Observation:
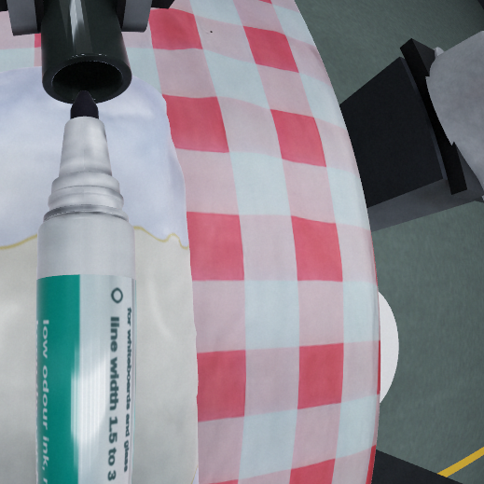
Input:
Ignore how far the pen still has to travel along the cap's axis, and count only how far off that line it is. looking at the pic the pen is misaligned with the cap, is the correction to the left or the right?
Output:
to the right

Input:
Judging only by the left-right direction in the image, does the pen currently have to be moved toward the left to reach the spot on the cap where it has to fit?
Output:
No

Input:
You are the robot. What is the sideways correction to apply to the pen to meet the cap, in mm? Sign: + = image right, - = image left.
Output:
+1 mm

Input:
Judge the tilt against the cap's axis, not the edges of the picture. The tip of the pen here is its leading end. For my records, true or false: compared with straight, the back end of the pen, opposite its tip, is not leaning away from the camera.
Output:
True

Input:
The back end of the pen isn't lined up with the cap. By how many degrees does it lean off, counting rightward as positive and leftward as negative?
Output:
-4°

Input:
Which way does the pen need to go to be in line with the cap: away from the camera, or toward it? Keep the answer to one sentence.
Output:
It needs to go toward the camera.

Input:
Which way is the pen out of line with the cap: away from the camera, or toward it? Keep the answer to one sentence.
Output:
It is out of line away from the camera.

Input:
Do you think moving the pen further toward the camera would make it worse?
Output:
No
